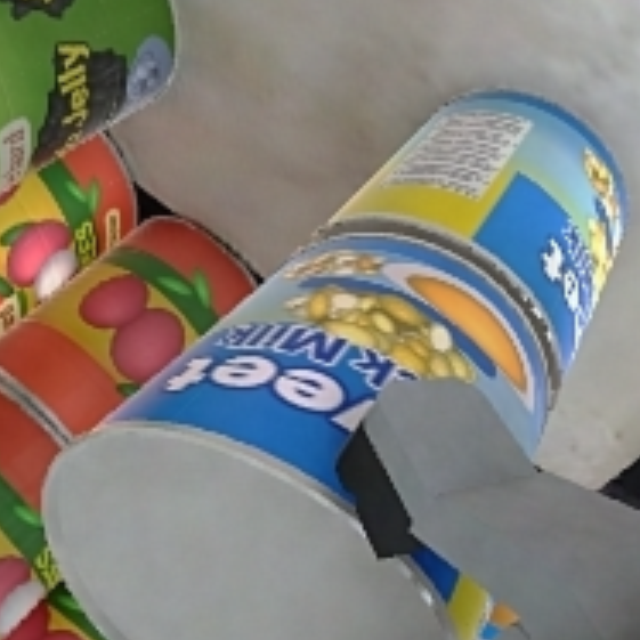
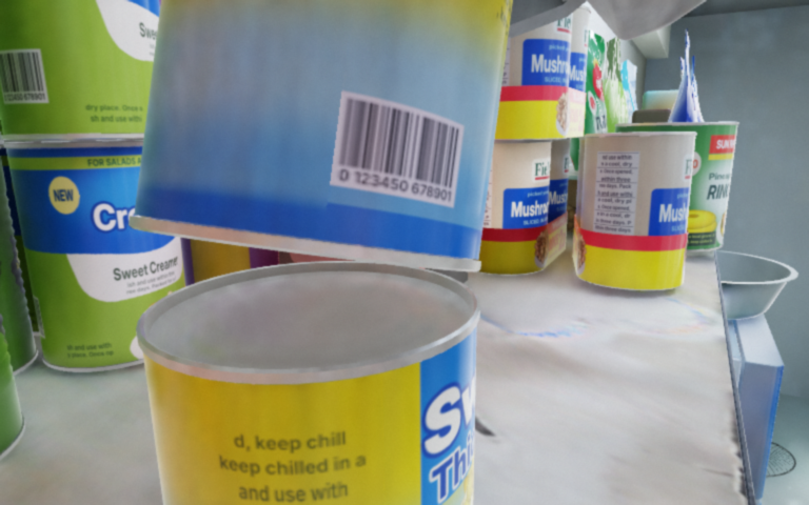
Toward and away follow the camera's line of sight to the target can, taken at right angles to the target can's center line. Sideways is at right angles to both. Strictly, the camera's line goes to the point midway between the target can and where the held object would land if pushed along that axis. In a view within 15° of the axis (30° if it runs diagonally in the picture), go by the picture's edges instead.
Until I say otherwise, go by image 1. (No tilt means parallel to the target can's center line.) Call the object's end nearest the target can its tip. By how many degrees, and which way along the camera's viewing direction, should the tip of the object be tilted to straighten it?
15° toward the camera

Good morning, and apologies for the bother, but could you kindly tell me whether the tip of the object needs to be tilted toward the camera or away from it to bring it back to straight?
Toward
